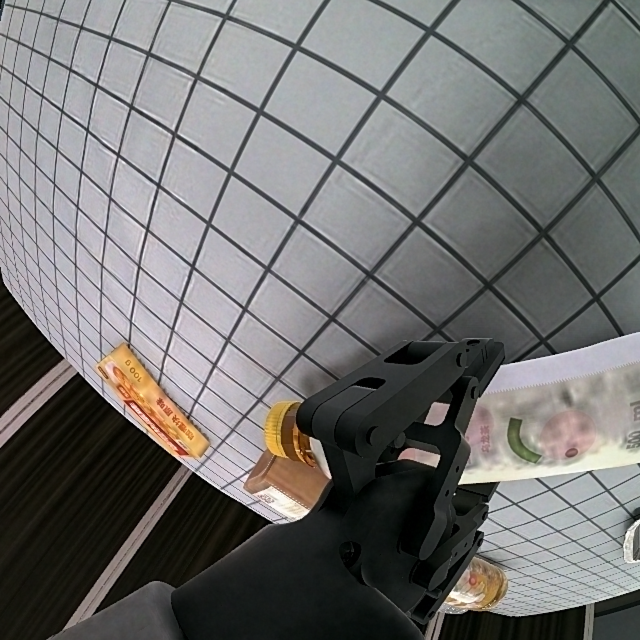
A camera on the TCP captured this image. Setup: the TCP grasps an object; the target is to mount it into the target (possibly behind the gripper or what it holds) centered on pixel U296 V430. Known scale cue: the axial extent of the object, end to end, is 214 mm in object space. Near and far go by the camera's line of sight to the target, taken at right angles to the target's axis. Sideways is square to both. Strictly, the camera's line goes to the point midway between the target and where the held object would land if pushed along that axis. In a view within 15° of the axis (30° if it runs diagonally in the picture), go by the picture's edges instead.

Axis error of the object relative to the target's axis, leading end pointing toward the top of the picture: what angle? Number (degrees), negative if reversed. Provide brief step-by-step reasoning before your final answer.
Leading end at (296, 434)
50 mm back along its center line: (370, 434)
If it were straight, that would be at (371, 442)
The difference has a component of 8.0 px toward the top of the picture
At about 1.74 px/mm, that's 8.0 / 1.74 = 4.6 mm
Its back end leans asin(4.6 / 50) = 5° that way, so its leading end points toward the bottom of the picture
Answer: -5
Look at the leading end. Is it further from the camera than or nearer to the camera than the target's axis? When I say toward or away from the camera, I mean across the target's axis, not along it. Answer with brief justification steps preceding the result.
Leading end at (296, 434), target at (296, 430)
Gap along the axis ≈ 6.7 mm
Pushed straight in, it lands at (287, 433)
Its miss has a component of 8.6 px nearer to the camera
Scale that way ≈ 0.79 px/mm
Offset = 8.6 / 0.79 = 10.9 mm
Answer: nearer
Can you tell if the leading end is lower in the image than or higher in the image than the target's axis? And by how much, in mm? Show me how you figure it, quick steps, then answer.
Leading end at (296, 434), target at (296, 430)
Gap along the axis ≈ 6.7 mm
Pushed straight in, it lands at (287, 433)
Its miss has a component of 4.5 px toward the bottom of the picture
Scale that way ≈ 1.49 px/mm
Offset = 4.5 / 1.49 = 3.0 mm
Answer: 3.0 mm lower
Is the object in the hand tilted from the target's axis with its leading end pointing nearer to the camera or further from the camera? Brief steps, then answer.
If it were straight, the object would be seen about 59° from end-on
It's seen about 55° from end-on
Its back end leans 59 - 55 = 4° nearer to the camera, so its leading end points further from the camera
Answer: further
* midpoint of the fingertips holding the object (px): (492, 404)
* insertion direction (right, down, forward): [-0.89, 0.06, 0.46]
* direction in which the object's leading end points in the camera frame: [-0.86, 0.17, 0.48]
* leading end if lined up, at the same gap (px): (305, 431)
